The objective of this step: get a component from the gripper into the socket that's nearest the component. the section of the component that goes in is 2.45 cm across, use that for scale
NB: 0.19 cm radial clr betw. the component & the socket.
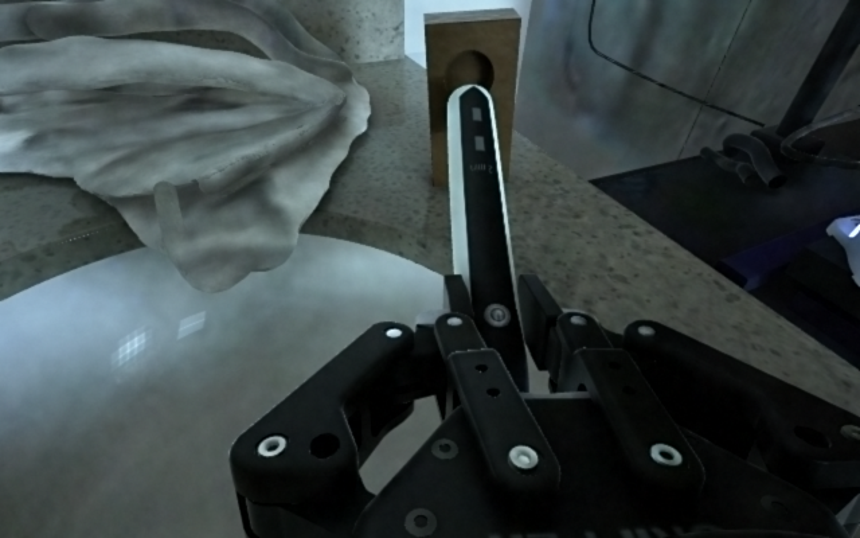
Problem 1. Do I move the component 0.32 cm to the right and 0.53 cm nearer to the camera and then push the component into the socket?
No. Tilt the component's back end 6 degrees to the right and 20 degrees nearer to the camera, pivoting on its leading end. Then make that move, and guide it straight in.
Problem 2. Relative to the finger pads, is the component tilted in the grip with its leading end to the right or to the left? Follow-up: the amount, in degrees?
0 degrees
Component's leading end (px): (469, 101)
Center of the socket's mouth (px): (469, 77)
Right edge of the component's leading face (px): (491, 96)
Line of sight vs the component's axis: 42 degrees
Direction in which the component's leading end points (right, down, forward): [-0.03, -0.89, 0.46]
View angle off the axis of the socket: 19 degrees
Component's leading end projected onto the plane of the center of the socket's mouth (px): (466, 89)
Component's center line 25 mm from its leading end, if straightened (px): (474, 121)
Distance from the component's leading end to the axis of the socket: 0.62 cm
